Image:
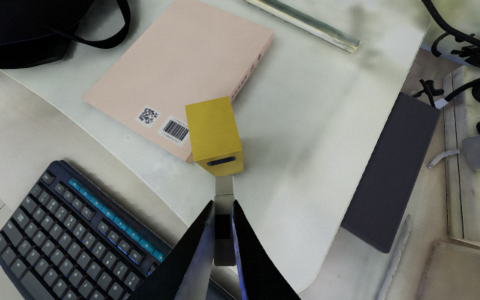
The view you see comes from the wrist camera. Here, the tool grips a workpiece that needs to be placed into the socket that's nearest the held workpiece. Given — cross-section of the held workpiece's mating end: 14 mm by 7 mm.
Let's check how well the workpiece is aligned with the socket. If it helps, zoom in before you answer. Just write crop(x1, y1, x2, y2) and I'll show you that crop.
crop(150, 130, 290, 270)
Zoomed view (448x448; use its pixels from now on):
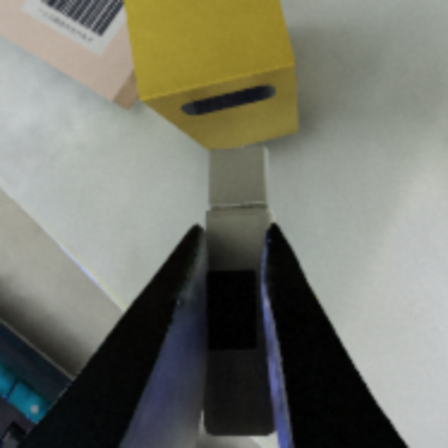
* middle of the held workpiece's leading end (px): [238, 148]
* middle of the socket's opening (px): [229, 100]
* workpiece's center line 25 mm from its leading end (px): [240, 273]
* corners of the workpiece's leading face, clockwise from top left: [208, 149], [263, 145], [268, 148], [214, 152]
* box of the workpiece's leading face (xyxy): [208, 145, 268, 152]
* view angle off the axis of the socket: 76°
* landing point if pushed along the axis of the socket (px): [227, 95]
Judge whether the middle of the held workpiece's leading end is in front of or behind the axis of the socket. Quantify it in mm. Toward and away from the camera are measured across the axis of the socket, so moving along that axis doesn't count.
Unclear from this view: somewhere between 8.0 mm in front and 2.0 mm behind. A closer look or another angle would help.
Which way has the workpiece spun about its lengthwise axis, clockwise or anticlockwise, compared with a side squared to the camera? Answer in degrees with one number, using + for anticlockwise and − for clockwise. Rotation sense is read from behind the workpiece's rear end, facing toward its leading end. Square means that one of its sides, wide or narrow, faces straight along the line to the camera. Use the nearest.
14
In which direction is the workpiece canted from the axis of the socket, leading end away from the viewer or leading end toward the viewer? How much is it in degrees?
away, 2°
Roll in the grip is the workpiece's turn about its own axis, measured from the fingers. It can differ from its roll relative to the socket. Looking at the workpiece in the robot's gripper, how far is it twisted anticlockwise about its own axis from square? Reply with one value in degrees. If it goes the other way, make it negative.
8
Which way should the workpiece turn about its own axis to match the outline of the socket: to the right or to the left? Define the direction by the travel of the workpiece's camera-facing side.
right
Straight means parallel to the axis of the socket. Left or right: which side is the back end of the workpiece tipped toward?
Left
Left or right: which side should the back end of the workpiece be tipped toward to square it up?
Right
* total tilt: 11°
